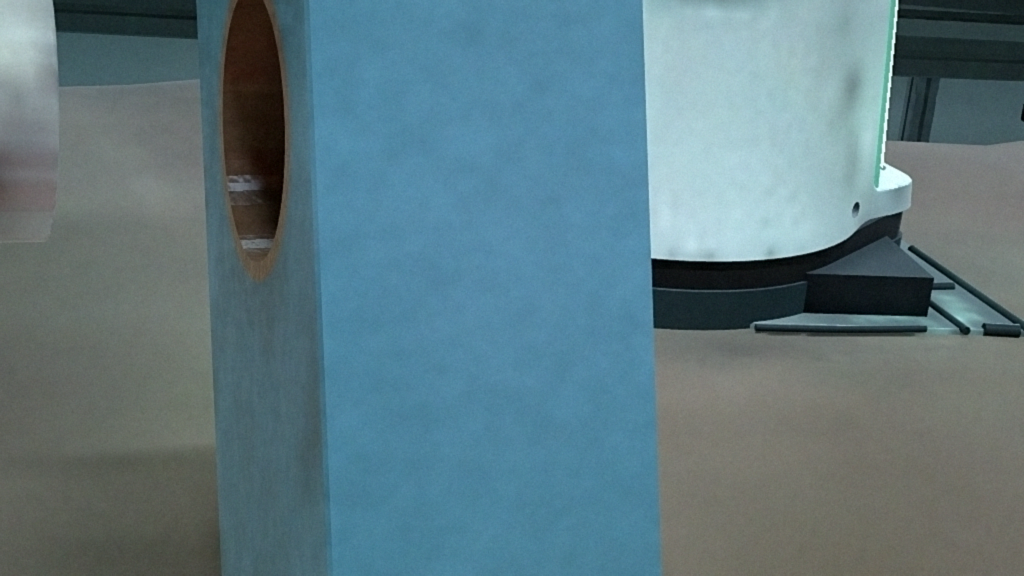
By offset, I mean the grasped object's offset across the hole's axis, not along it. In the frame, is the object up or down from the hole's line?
It's up from the line in the frame.
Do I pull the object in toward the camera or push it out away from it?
Push it out away from the camera, 1.2 mm.
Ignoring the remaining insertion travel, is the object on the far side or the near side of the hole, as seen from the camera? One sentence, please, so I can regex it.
It is on the near side.
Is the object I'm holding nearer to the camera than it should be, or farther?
It's nearer than it should be.
